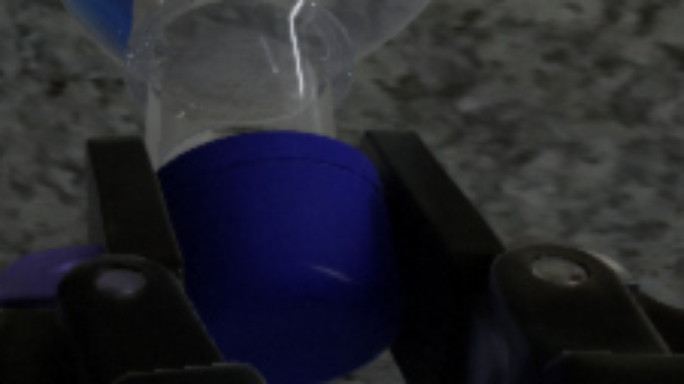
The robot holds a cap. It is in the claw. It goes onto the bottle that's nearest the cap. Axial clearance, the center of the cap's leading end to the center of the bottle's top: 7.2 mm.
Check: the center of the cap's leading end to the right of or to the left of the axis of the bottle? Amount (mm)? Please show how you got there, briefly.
Leading end at (257, 199), bottle at (240, 183)
Gap along the axis ≈ 7.2 mm
Pushed straight on, it lands at (255, 155)
Its miss has a component of 15.6 px to the right
Scale that way ≈ 7.86 px/mm
Offset = 15.6 / 7.86 = 2.0 mm
=> Right, 2.0 mm
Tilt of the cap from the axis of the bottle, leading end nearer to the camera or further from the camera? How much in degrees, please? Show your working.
Leading end at (257, 199)
10 mm back along its center line: (268, 271)
If it were straight, that would be at (260, 265)
The difference has a component of 6.5 px further from the camera
At about 5.12 px/mm, that's 6.5 / 5.12 = 1.3 mm
Its tail end leans asin(1.3 / 10) = 7° that way, so its leading end points nearer to the camera
=> Nearer, 7°
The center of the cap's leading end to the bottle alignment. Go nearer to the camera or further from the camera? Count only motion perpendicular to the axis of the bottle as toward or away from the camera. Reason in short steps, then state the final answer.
Leading end at (257, 199), bottle at (240, 183)
Gap along the axis ≈ 7.2 mm
Pushed straight on, it lands at (255, 155)
Its miss has a component of 27.1 px nearer to the camera
Scale that way ≈ 5.09 px/mm
Offset = 27.1 / 5.09 = 5.3 mm
=> Further
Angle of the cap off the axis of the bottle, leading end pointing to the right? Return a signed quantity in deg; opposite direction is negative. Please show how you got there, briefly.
Leading end at (257, 199)
10 mm back along its center line: (268, 271)
If it were straight, that would be at (260, 265)
The difference has a component of 8.7 px to the right
At about 8.58 px/mm, that's 8.7 / 8.58 = 1.0 mm
Its tail end leans asin(1.0 / 10) = 6° that way, so its leading end points to the left
=> -6
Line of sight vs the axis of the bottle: 50°
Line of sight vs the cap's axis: 58°
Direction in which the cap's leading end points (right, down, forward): [-0.03, -0.77, 0.64]
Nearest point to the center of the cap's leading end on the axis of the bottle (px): (242, 226)
